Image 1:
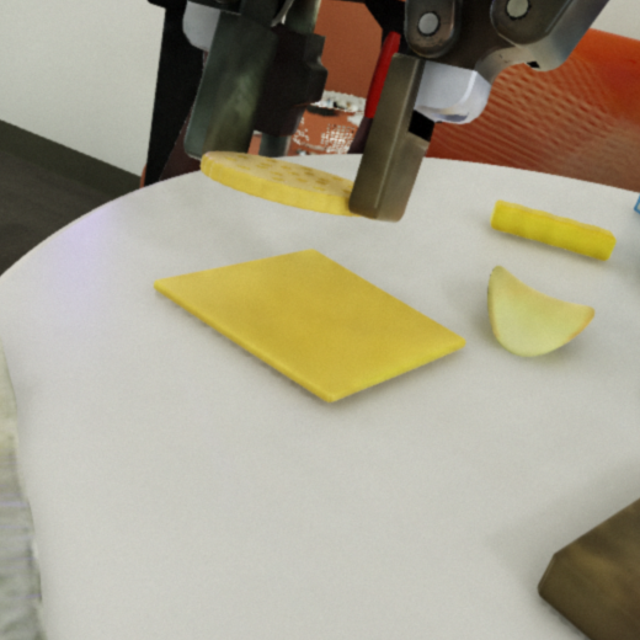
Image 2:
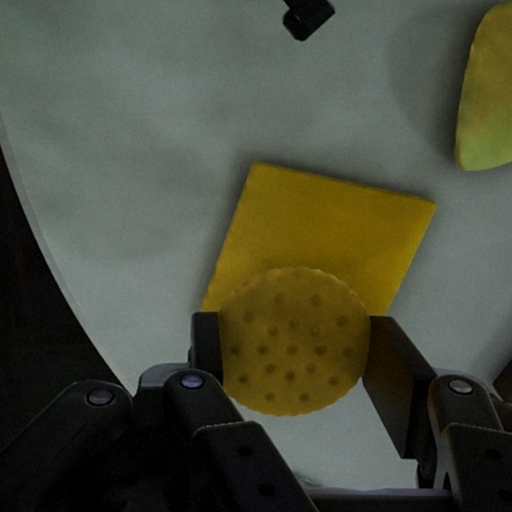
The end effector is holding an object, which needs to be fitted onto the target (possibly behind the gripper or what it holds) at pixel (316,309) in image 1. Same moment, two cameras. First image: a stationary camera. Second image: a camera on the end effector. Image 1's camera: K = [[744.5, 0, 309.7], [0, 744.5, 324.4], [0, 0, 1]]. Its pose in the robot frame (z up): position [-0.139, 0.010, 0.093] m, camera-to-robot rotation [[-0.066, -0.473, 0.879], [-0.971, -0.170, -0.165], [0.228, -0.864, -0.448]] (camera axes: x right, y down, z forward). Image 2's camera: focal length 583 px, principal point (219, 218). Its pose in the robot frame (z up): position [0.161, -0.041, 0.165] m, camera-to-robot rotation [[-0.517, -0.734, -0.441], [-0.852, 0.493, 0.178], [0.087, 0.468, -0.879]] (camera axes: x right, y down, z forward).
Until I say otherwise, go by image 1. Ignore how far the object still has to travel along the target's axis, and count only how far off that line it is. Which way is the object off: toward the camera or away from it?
Away from the camera, 1.6 mm.

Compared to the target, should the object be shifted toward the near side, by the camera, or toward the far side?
Toward the near side, 1.6 mm.

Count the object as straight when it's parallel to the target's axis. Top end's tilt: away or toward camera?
away

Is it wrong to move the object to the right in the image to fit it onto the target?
No

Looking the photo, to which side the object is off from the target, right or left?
Left
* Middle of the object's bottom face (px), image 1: (289, 190)
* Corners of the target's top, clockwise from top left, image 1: (152, 277), (309, 247), (471, 339), (327, 401)
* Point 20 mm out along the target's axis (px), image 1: (333, 244)
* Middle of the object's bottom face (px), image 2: (289, 340)
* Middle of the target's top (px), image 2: (313, 267)
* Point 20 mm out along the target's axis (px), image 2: (328, 303)
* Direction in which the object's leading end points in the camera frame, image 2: [-0.04, -0.35, 0.94]
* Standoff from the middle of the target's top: 31.1 mm
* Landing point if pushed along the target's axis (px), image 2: (271, 280)
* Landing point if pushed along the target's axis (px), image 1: (265, 294)
